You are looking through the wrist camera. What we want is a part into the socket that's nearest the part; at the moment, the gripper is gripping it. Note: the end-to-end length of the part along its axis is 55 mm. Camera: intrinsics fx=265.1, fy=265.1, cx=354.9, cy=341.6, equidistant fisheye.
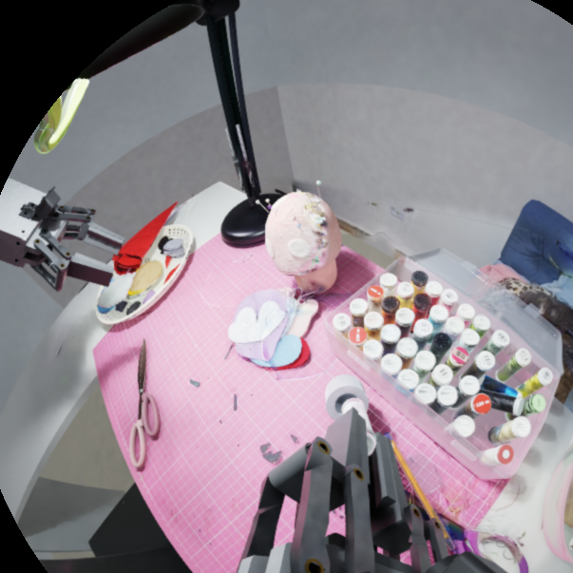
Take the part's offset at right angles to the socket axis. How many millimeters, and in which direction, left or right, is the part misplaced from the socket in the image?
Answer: 3.9 mm, right

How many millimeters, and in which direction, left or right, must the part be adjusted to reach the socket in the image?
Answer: 3.9 mm, left
